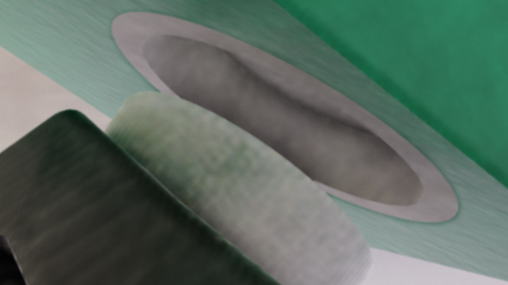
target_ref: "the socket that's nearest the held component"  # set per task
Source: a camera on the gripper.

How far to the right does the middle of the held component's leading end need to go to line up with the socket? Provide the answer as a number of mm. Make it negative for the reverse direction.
-0.2
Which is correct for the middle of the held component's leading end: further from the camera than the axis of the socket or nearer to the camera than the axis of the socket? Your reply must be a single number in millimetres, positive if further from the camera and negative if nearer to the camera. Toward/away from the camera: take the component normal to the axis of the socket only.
-0.6
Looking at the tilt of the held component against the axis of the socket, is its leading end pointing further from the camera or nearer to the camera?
Further
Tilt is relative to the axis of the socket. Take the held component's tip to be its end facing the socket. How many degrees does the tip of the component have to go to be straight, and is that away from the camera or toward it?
6°, toward the camera
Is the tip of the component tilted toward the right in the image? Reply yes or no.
yes
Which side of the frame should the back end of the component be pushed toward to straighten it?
Right
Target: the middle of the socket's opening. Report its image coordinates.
(279, 126)
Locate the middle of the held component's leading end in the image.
(247, 187)
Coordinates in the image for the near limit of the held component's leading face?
(272, 147)
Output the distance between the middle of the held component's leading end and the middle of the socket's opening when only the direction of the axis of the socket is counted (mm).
6.4 mm
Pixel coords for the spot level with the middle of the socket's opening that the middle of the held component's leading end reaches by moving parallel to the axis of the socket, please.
(282, 126)
